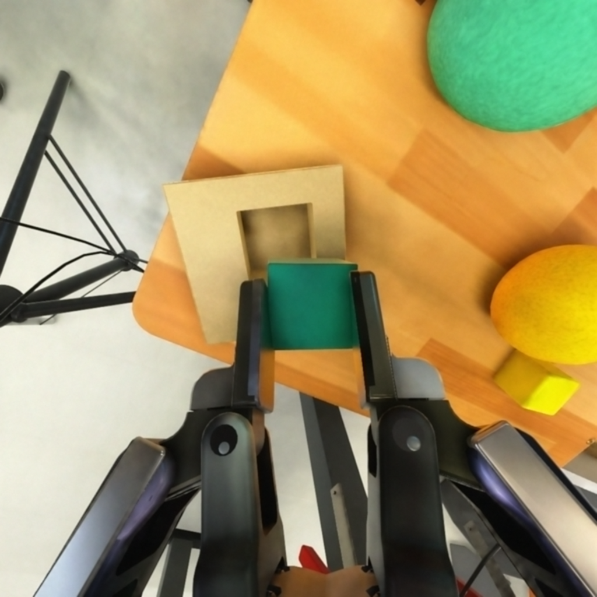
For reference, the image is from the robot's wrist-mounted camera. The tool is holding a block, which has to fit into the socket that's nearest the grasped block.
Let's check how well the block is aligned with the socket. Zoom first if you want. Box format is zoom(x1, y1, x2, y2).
zoom(200, 160, 430, 390)
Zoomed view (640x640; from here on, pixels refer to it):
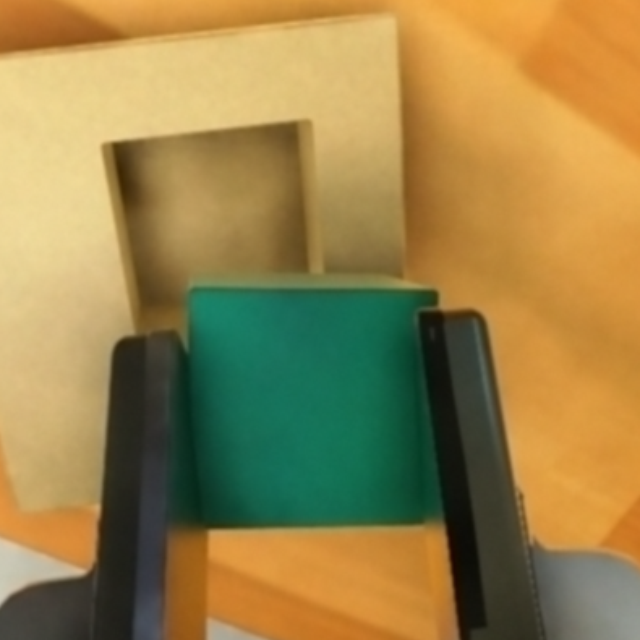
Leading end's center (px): x=286, y=368
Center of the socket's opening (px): x=220, y=235
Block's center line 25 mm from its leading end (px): x=308, y=405
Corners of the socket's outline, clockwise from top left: x=99, y=142, x=312, y=118, x=326, y=317, x=136, y=342
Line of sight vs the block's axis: 12°
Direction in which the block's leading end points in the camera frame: [-0.09, -0.20, 0.98]

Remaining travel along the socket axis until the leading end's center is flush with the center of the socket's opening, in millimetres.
Hard to tell from nearly end-on: probably 3 to 17 mm. A look from the side would settle it.
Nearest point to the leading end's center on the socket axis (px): x=224, y=254
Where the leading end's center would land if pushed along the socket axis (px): x=277, y=341
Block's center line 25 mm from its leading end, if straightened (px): x=311, y=446

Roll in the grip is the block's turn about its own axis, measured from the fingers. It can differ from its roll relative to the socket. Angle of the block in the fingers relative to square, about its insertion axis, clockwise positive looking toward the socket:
+6°

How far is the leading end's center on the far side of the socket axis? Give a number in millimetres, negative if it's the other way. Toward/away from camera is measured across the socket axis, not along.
19.8

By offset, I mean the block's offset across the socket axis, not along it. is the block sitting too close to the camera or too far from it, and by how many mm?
too far from the camera, 19.8 mm

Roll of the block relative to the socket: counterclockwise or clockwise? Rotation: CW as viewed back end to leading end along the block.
Clockwise

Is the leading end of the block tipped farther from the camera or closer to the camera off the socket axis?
Farther
